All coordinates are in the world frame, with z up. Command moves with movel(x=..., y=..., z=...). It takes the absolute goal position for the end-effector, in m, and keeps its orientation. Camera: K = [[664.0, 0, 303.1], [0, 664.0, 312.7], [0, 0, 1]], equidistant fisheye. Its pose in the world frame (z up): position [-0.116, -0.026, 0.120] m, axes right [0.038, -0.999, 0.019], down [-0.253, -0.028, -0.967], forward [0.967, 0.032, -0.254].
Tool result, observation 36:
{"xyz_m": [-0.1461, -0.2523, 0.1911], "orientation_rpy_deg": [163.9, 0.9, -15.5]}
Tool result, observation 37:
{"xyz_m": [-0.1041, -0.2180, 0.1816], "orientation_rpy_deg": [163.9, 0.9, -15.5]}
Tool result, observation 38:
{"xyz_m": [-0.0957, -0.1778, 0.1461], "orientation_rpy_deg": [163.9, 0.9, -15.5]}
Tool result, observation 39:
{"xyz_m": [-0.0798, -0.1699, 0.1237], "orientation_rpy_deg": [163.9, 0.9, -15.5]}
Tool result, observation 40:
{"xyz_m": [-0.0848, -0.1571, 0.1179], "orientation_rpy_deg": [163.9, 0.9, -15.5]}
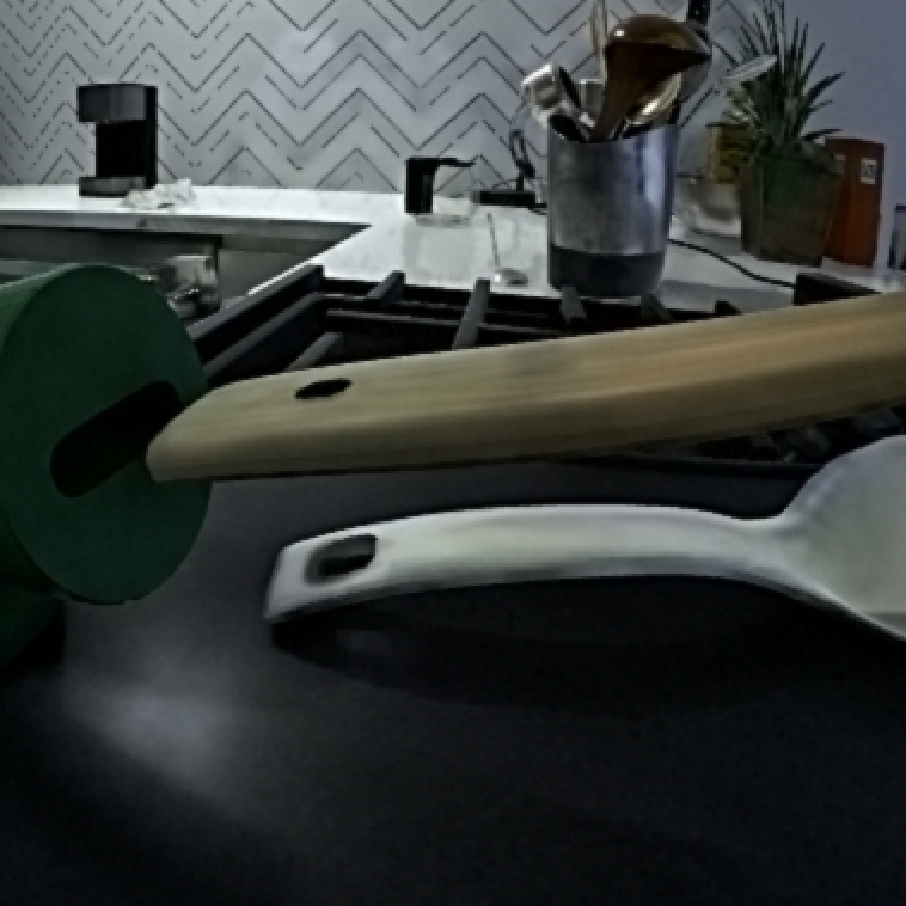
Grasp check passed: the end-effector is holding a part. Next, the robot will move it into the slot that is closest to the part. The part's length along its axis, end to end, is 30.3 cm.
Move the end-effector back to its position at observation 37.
movel(x=-0.1041, y=-0.2180, z=0.1816)
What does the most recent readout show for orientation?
[163.9, 0.9, -15.5]
